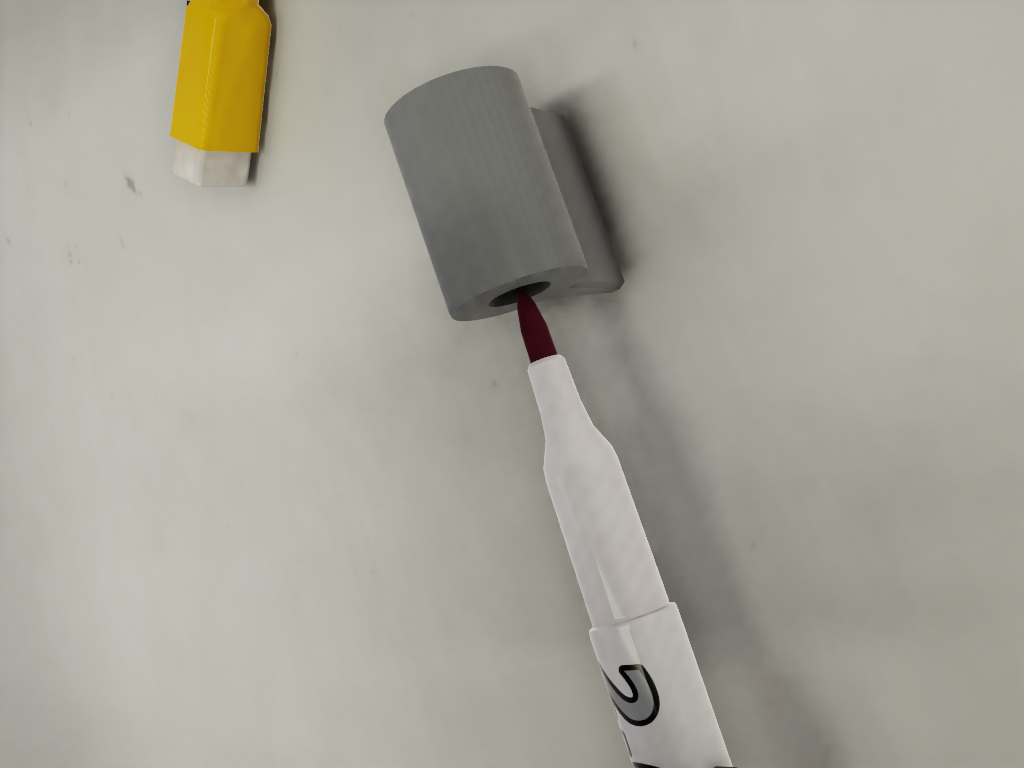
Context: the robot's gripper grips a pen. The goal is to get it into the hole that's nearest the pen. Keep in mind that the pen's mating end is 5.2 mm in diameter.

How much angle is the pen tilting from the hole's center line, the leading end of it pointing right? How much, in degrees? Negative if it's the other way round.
1
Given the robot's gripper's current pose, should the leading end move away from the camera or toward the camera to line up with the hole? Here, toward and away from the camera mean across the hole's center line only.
Away
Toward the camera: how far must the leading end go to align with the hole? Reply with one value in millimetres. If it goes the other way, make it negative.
-5.3
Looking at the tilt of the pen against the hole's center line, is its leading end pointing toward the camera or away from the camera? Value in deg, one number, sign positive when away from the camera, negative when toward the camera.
0
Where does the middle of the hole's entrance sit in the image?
(519, 294)
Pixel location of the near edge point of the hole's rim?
(517, 287)
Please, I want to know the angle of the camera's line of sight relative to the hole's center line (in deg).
78°
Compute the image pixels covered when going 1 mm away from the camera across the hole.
1.7
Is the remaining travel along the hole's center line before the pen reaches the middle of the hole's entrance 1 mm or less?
Yes
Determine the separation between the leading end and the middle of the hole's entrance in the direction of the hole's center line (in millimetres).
0.5 mm
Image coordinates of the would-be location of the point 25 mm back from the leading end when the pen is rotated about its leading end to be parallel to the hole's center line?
(590, 488)
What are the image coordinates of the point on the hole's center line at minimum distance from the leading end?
(521, 298)
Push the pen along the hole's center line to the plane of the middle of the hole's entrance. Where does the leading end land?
(519, 284)
